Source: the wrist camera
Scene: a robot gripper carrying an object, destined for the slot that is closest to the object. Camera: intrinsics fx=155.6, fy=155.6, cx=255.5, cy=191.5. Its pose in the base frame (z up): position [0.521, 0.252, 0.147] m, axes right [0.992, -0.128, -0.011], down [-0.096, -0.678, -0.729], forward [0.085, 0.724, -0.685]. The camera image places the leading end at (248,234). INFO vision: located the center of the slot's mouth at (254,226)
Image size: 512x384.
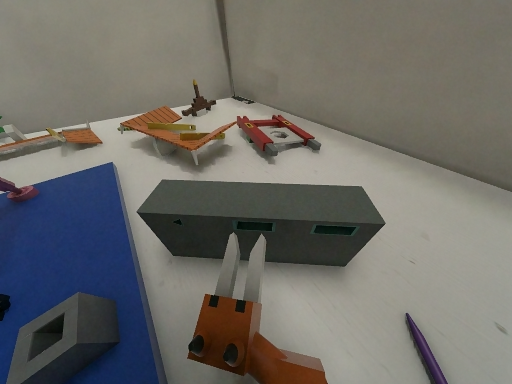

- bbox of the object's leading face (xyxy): [231, 232, 265, 237]
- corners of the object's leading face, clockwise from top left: (231,232), (264,233), (265,237), (234,235)
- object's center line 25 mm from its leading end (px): (240,282)
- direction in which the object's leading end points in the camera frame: [0.14, -0.81, 0.57]
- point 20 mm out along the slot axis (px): (251,254)
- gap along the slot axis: 11.7 mm
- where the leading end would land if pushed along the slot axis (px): (250,219)
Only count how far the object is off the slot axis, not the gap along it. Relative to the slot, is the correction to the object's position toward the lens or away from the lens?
Away from the lens
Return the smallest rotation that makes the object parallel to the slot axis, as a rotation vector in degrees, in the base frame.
[-11, 2, 5]
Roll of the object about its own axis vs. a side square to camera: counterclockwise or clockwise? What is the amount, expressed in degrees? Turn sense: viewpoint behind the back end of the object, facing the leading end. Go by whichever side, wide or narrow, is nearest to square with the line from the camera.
19° counterclockwise
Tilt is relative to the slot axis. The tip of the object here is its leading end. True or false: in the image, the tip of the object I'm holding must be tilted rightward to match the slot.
False
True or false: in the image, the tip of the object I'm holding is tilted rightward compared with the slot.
True
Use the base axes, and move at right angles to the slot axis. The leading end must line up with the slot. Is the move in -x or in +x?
+x
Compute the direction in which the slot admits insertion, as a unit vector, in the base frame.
[0.19, 0.98, 0.00]
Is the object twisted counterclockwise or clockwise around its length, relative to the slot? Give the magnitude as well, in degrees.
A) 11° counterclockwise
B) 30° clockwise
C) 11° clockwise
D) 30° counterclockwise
A
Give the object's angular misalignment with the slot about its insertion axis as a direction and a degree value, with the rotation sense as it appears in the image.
anticlockwise 11 deg
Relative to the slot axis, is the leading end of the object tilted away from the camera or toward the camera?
toward
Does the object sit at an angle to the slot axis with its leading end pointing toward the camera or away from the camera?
toward
